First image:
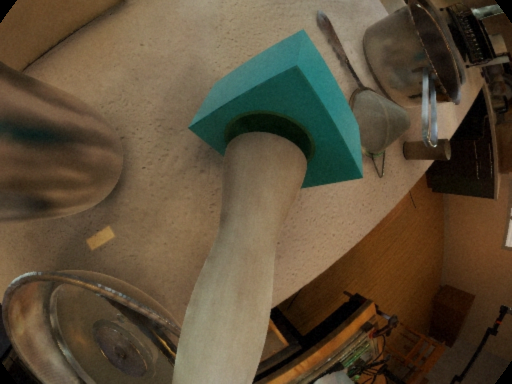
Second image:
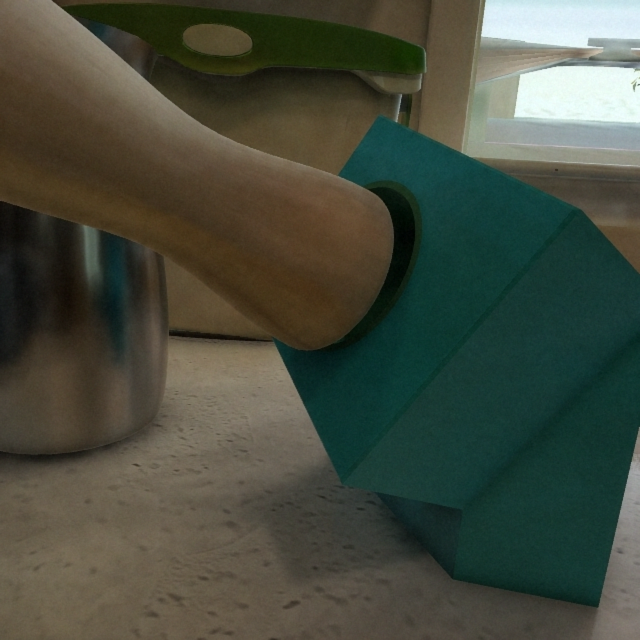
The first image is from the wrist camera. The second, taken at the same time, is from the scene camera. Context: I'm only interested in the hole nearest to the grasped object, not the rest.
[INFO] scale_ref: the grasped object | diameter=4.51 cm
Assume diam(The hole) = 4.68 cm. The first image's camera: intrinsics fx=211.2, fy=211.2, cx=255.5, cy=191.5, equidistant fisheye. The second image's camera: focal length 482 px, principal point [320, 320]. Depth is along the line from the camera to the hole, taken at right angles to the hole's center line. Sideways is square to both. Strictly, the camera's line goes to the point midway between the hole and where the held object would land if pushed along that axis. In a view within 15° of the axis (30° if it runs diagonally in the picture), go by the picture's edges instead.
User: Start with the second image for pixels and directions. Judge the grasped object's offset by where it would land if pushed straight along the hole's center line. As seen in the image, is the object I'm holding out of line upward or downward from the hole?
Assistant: downward
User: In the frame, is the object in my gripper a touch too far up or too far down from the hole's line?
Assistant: down
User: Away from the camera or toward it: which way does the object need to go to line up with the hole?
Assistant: away
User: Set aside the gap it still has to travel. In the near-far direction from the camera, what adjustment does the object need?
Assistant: Move it farther from the camera.
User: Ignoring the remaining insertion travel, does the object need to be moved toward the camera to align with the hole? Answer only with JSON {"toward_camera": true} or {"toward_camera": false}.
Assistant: {"toward_camera": false}
